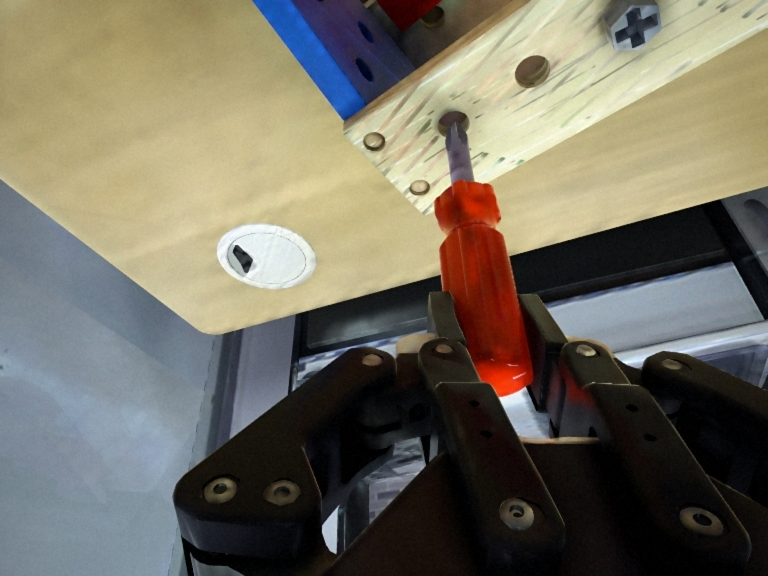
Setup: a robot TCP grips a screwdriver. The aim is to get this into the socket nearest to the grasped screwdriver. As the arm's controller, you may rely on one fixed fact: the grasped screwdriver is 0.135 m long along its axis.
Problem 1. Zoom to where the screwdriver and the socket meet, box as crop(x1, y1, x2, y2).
crop(400, 70, 500, 170)
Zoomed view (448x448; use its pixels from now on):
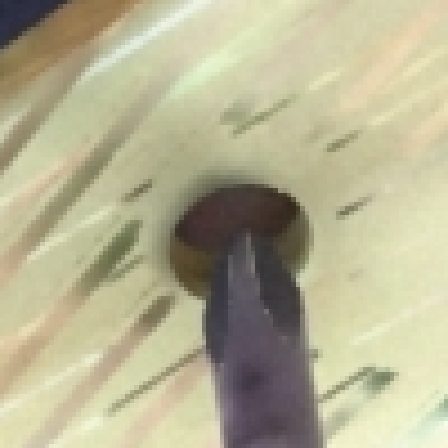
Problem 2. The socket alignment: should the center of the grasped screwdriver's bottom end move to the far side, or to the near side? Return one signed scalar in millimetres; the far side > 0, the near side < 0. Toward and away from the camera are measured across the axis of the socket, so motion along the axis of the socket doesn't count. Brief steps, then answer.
Leading end at (243, 248), socket at (241, 247)
Gap along the axis ≈ 5.1 mm
Pushed straight in, it lands at (238, 218)
Its miss has a component of 28.2 px to the near side
Scale that way ≈ 8.17 px/mm
Offset = 28.2 / 8.17 = 3.5 mm
=> 3.5
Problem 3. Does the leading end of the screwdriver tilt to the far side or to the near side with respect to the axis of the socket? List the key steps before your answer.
Leading end at (243, 248)
20 mm back along its center line: (260, 363)
If it were straight, that would be at (265, 371)
The difference has a component of 8.2 px to the near side
At about 8.33 px/mm, that's 8.2 / 8.33 = 1.0 mm
Its tail end leans asin(1.0 / 20) = 3° that way, so its leading end points to the far side
=> far side
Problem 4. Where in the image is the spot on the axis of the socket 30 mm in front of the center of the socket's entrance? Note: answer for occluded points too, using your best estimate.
(272, 431)
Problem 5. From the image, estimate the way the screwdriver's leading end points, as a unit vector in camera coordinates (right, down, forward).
[0.01, -0.76, 0.65]
